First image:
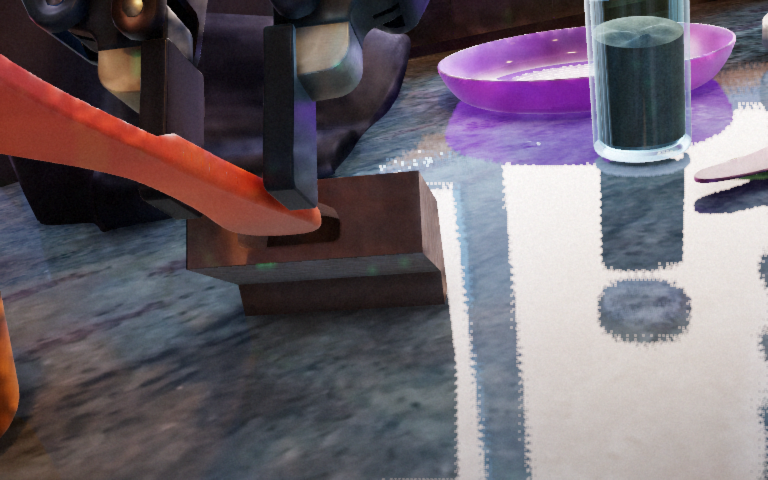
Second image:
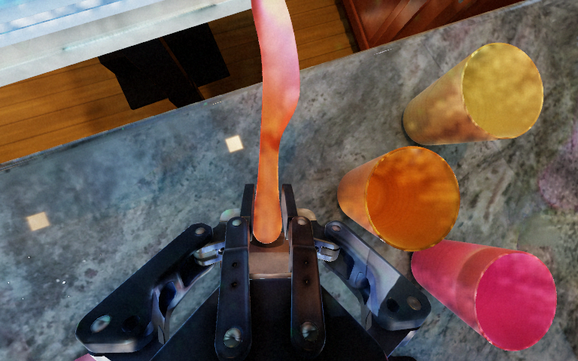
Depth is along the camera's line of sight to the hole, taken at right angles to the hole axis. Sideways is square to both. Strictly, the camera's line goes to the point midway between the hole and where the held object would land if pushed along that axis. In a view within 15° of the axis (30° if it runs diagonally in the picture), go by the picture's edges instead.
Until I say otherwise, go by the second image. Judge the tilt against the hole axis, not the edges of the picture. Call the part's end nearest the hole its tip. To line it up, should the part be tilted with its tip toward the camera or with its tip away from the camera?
Tilt it 3° with its tip away from the camera.

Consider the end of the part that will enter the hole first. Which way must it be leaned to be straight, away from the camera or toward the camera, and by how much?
Away from the camera, 3°

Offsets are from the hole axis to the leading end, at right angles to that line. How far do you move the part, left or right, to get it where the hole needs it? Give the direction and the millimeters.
0.8 mm right
